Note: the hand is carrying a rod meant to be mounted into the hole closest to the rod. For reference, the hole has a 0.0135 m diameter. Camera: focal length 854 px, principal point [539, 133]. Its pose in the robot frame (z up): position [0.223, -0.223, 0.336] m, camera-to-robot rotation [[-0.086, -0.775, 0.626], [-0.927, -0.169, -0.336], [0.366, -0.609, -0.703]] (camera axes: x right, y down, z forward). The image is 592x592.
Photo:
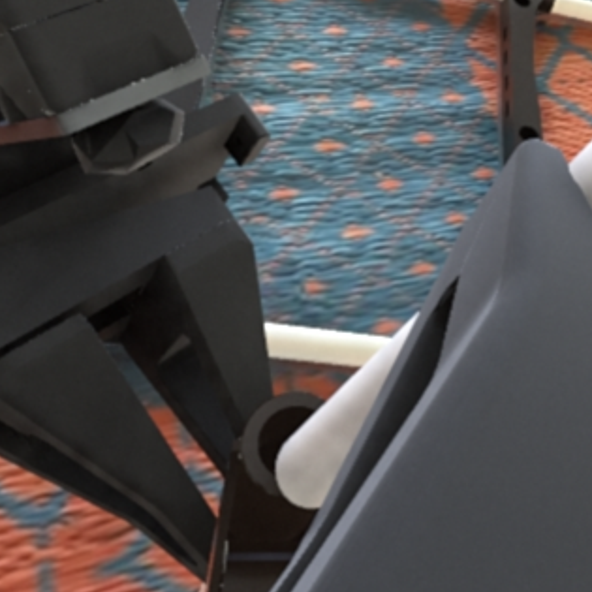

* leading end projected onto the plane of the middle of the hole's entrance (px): [311, 472]

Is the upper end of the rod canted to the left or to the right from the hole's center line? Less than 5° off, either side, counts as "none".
right

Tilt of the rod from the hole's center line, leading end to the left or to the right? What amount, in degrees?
7° left
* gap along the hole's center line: 3 mm

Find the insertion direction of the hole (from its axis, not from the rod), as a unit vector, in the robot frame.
[0.00, 0.00, -1.00]
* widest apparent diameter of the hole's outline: 77 px
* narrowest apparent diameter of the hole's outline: 73 px
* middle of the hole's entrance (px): [295, 442]
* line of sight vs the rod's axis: 17°

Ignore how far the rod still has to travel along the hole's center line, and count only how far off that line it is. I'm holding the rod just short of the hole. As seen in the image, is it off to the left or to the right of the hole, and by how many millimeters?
To the right, 5 mm

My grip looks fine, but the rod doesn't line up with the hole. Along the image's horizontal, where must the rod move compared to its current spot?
To the left of it.
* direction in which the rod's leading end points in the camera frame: [-0.45, 0.49, 0.75]

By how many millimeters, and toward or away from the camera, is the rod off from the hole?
4 mm toward the camera.

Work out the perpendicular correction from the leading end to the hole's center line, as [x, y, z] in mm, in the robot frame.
[5.3, 3.2, 0.0]

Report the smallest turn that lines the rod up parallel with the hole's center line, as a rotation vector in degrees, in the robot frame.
[-5, 7, 0]
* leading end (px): [314, 467]

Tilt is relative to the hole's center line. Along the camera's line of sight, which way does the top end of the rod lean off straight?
Toward the camera

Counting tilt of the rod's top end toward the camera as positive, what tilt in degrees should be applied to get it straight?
-5°
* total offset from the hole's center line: 6 mm
